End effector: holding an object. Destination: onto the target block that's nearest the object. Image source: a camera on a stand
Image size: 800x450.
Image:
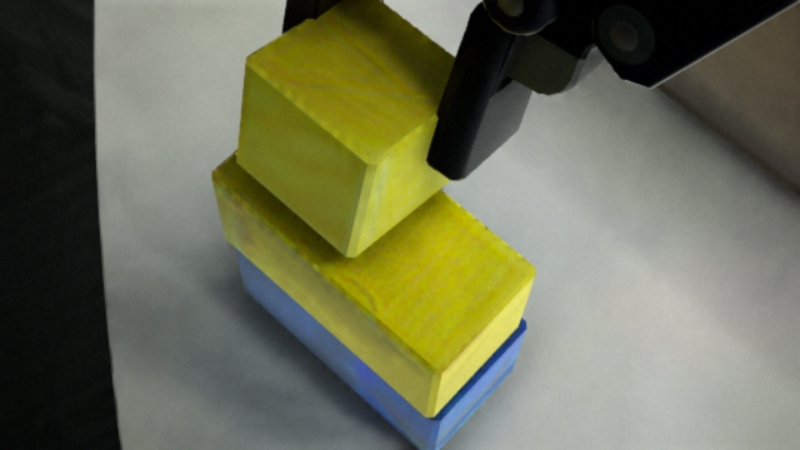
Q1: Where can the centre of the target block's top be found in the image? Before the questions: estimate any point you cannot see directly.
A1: [371, 220]

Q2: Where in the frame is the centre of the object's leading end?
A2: [345, 170]

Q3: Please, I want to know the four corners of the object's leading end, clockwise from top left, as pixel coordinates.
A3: [231, 161], [341, 86], [456, 178], [350, 263]

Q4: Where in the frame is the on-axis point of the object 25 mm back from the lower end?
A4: [365, 77]

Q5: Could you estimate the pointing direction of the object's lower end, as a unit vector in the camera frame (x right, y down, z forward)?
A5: [-0.17, 0.59, 0.79]

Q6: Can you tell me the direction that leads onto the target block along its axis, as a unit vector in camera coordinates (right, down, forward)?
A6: [-0.03, 0.44, 0.90]

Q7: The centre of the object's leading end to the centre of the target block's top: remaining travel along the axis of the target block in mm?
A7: 5.7 mm

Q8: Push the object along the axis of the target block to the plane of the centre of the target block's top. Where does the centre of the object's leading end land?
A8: [345, 184]

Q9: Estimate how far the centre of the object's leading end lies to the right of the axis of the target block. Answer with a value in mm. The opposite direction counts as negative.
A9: -4.8

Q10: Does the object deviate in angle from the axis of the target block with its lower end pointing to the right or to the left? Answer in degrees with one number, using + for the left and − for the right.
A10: 8.3

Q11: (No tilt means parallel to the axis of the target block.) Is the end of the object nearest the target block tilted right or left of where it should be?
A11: left

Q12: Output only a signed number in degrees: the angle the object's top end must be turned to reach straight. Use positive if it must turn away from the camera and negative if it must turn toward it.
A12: -10.6

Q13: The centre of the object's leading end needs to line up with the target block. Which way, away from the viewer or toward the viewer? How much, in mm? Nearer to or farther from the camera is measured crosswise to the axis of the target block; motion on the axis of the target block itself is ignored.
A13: Toward, 7.6 mm

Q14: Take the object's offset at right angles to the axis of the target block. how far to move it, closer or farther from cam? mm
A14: closer, 7.6 mm

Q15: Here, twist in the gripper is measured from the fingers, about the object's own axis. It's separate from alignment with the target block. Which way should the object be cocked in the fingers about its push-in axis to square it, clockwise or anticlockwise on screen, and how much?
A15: anticlockwise, 2.0°

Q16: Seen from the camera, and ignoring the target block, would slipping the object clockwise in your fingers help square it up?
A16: No

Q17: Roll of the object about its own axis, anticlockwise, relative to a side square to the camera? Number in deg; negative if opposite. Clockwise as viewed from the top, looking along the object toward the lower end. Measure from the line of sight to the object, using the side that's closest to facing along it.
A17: -34.1
